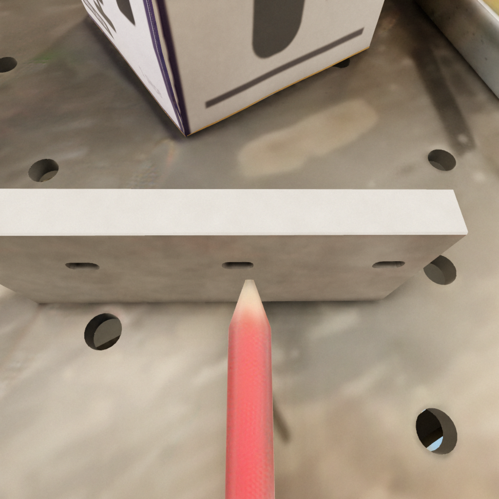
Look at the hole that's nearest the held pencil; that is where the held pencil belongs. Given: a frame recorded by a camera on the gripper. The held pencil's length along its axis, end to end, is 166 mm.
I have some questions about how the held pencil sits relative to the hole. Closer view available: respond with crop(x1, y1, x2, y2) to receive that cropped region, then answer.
crop(130, 180, 350, 400)
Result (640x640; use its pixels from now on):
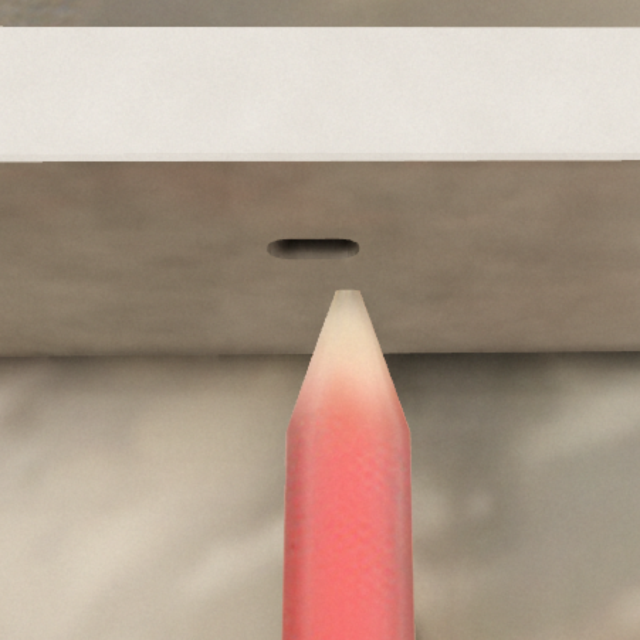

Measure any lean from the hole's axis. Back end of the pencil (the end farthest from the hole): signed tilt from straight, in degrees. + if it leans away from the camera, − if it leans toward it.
7°

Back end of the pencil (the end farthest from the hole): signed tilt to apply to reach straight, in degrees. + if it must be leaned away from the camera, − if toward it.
-7°

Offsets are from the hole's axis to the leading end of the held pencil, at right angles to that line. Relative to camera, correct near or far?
Far

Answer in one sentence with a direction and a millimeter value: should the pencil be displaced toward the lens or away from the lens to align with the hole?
It should be displaced 4.7 mm away from the lens.

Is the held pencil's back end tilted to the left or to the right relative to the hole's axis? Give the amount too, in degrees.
Left, 1°

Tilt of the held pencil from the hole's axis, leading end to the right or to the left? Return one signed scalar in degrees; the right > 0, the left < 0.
1

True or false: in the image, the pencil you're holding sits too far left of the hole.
False

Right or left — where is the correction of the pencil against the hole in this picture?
Left
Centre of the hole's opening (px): (313, 249)
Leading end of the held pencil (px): (347, 291)
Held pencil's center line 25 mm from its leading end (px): (348, 535)
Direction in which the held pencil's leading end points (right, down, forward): [0.00, -0.94, 0.33]
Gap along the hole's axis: 7.0 mm
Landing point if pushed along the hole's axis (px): (346, 232)
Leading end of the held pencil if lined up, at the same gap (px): (313, 306)
